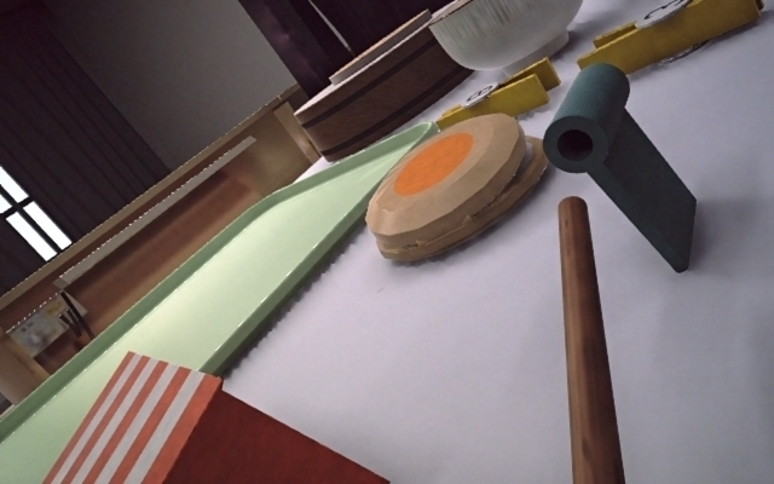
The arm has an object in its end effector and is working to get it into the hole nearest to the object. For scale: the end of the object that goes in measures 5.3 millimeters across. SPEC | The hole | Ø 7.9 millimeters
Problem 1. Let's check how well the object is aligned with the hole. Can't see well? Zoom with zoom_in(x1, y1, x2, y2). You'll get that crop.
zoom_in(380, 20, 700, 340)
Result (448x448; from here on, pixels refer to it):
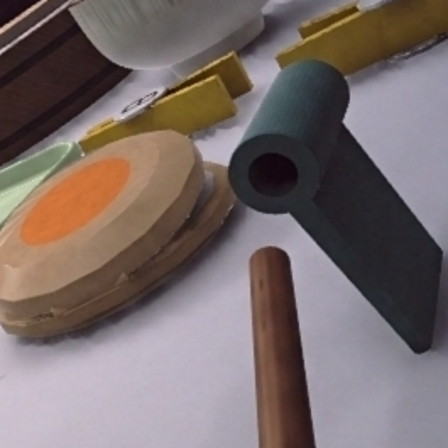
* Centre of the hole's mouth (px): (272,175)
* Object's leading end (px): (269,259)
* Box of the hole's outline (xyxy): [247, 152, 298, 197]
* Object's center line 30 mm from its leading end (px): (285,425)
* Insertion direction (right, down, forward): [0.43, -0.57, 0.70]
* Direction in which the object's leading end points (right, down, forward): [0.19, -0.61, 0.77]
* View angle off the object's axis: 34°
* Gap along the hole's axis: 30.4 mm
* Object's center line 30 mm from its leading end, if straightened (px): (208,410)
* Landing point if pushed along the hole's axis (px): (310,156)
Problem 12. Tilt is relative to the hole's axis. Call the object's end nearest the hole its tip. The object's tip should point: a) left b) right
b
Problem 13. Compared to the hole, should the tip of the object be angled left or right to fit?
Right.
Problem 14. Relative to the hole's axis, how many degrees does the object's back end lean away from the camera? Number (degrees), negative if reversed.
-3
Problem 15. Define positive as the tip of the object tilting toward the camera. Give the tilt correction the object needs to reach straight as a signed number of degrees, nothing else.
3
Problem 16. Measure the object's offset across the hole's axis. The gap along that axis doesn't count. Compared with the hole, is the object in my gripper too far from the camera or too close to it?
It's too close to the camera.
